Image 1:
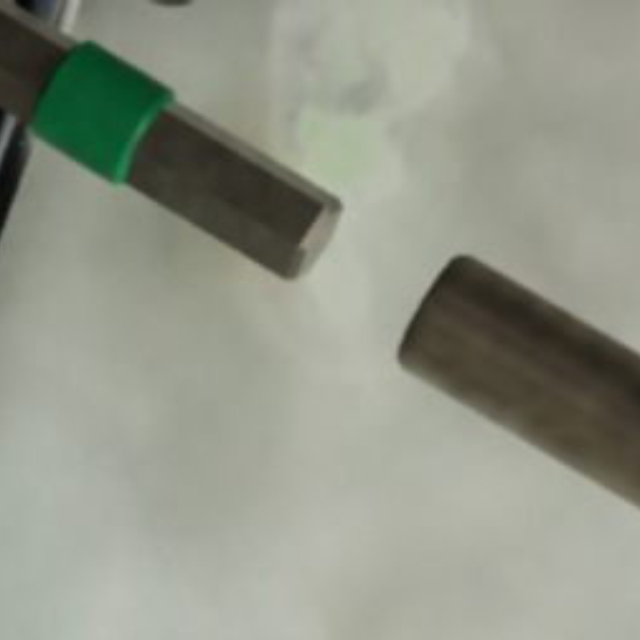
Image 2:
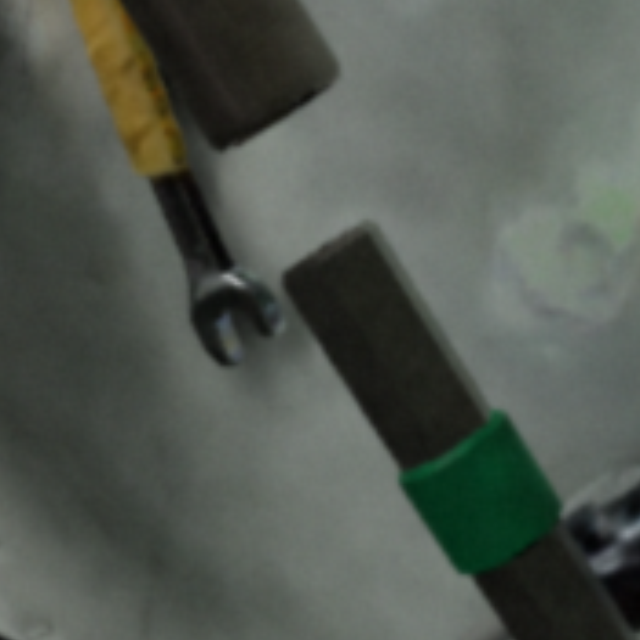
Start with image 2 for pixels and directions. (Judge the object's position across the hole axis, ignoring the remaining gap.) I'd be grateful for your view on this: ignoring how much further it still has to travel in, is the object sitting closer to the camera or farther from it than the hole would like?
closer
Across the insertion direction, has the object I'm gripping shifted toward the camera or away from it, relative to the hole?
It has shifted toward the camera.
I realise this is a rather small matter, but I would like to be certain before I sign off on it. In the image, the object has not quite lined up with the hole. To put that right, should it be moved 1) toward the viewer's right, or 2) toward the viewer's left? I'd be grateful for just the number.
1
